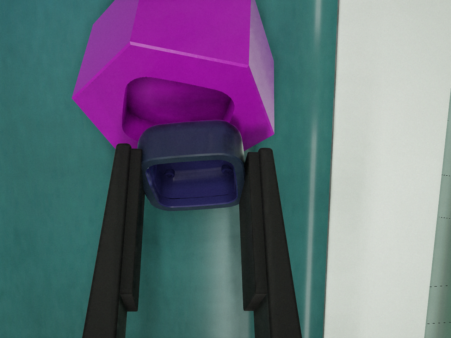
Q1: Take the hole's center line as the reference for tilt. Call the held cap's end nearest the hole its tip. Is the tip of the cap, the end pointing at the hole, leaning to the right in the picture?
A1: No
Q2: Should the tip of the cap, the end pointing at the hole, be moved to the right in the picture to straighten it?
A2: Yes
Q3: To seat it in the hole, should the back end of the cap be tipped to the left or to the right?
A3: left
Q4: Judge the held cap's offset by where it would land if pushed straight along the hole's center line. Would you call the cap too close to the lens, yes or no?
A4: No
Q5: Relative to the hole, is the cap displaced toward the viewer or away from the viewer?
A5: Away from the viewer
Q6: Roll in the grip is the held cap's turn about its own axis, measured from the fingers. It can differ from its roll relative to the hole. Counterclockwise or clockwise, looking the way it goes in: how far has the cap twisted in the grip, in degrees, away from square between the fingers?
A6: counterclockwise, 11 degrees
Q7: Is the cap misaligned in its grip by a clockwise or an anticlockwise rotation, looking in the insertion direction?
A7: Anticlockwise
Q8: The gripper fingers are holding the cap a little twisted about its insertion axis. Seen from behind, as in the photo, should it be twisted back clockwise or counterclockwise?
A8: Clockwise
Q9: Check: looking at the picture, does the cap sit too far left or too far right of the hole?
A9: Too far right
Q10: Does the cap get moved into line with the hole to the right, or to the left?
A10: left
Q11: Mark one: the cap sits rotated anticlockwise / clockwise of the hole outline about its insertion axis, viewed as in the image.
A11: anticlockwise
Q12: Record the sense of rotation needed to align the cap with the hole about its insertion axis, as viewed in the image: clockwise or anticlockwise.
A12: clockwise
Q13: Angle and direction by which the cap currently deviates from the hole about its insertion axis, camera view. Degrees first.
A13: 18° counterclockwise
